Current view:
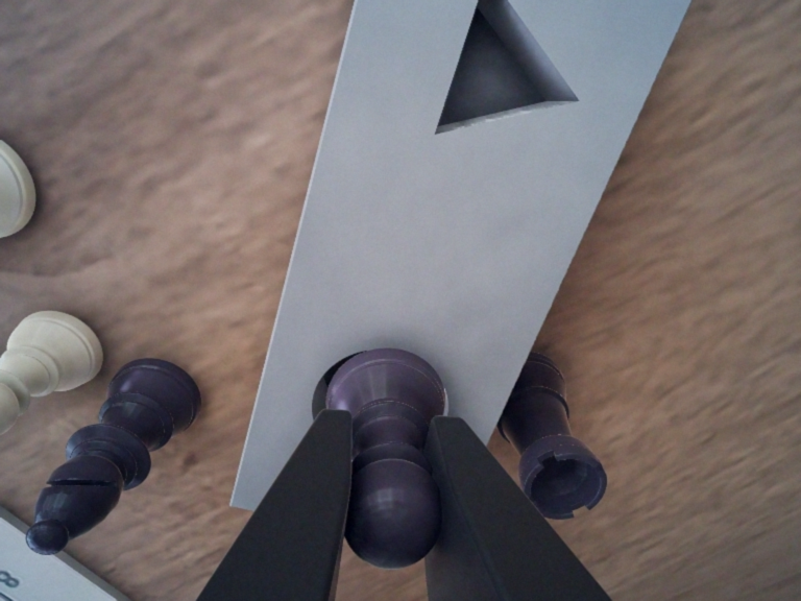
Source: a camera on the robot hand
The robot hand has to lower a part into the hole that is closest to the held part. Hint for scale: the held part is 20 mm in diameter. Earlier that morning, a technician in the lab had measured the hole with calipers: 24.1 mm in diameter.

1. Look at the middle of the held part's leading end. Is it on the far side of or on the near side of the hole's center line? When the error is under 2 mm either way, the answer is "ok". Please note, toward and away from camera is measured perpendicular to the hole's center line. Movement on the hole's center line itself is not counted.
near side

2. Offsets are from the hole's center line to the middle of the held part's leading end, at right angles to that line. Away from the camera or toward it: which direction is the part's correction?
Away from the camera.

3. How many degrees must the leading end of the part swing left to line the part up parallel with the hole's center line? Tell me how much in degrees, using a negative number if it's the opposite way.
-1

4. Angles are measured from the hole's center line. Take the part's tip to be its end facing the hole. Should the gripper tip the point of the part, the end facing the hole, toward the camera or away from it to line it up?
Toward the camera

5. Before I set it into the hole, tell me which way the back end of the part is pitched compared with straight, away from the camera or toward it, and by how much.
Toward the camera by 3°

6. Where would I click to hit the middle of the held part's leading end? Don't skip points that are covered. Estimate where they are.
(386, 401)

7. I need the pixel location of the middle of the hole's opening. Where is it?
(380, 410)

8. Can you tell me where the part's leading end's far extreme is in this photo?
(385, 452)

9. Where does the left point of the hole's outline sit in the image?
(311, 410)

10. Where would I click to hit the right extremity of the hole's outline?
(448, 410)

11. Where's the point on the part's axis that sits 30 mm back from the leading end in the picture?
(393, 540)

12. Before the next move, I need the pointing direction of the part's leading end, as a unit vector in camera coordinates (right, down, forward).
[-0.05, -0.32, 0.94]

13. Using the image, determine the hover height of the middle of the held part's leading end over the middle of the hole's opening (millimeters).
3.1 mm

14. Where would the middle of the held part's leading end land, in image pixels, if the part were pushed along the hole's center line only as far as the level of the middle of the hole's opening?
(386, 391)
